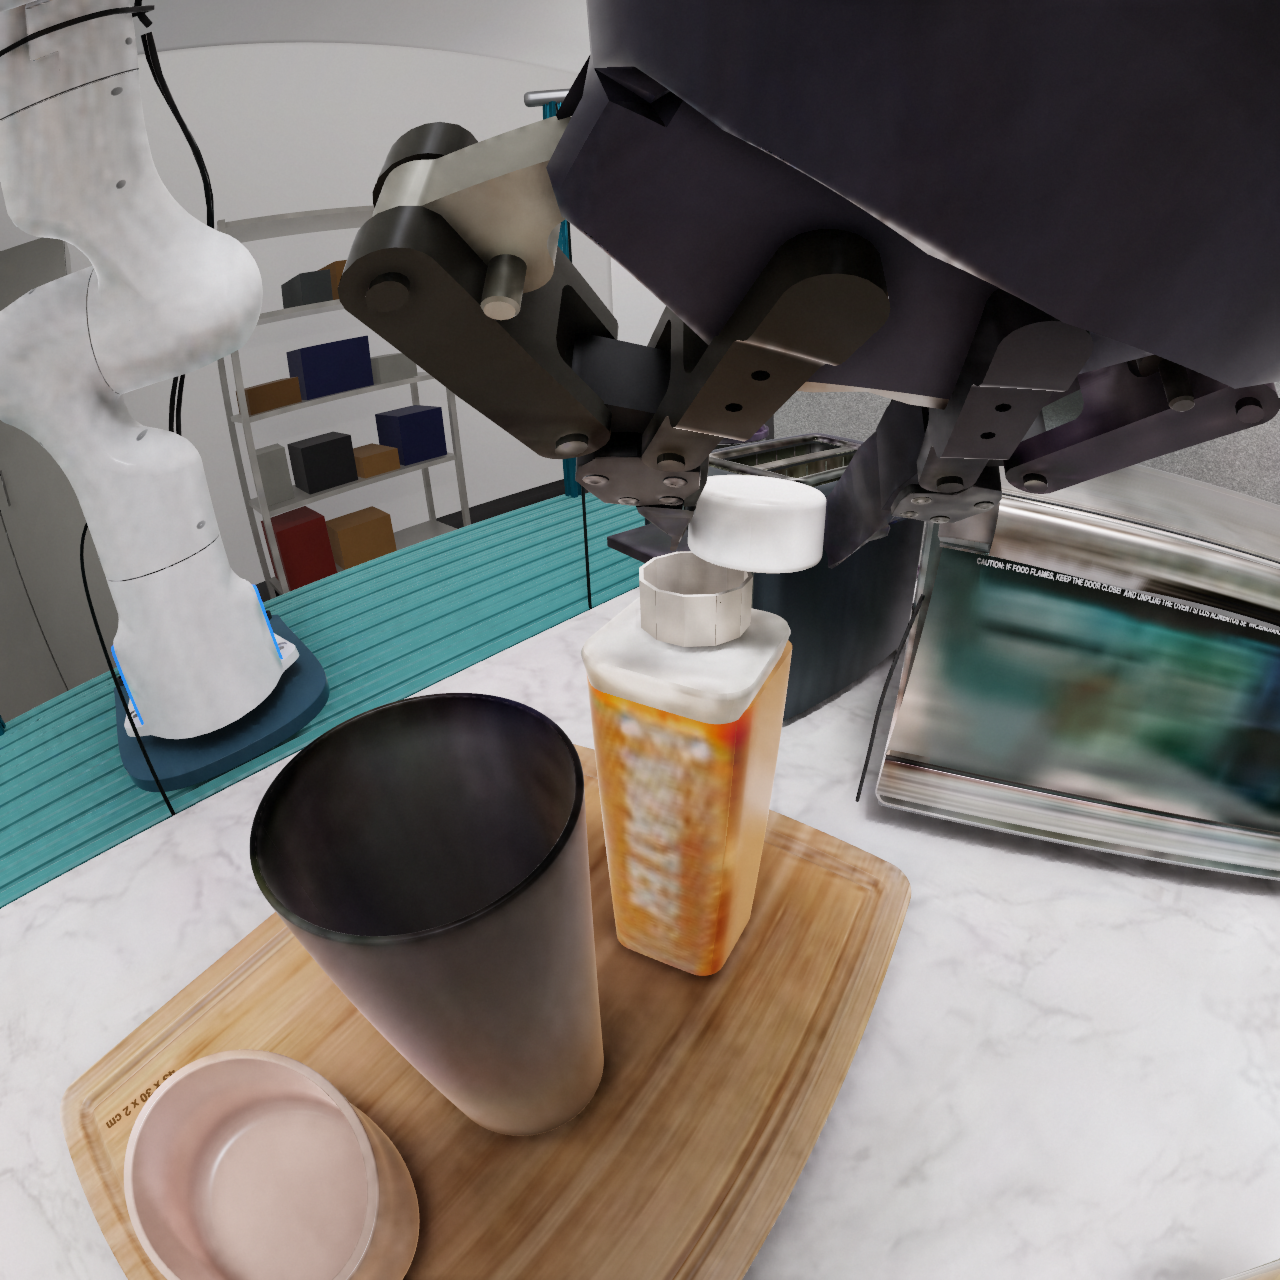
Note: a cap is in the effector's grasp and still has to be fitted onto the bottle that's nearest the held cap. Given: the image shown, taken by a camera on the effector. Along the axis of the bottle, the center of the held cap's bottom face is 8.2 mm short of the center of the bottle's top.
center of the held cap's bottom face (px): (754, 551)
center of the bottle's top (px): (695, 572)
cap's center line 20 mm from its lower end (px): (760, 489)
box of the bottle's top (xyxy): [638, 551, 752, 597]
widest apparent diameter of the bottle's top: 114 px
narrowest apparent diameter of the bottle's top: 46 px
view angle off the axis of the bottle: 66.3°
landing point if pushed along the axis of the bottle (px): (753, 575)
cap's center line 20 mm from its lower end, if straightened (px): (757, 490)
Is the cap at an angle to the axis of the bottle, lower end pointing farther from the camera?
no
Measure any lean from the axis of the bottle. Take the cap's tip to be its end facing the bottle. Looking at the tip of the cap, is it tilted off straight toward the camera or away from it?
Toward
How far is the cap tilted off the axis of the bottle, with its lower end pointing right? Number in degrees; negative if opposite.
-3.0
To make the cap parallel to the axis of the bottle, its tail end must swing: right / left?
left
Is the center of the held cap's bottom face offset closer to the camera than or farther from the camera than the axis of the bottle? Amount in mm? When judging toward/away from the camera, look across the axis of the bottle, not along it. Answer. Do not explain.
closer, 1.4 mm
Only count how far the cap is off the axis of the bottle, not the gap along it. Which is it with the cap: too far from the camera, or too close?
Too close to the camera, 1.4 mm.
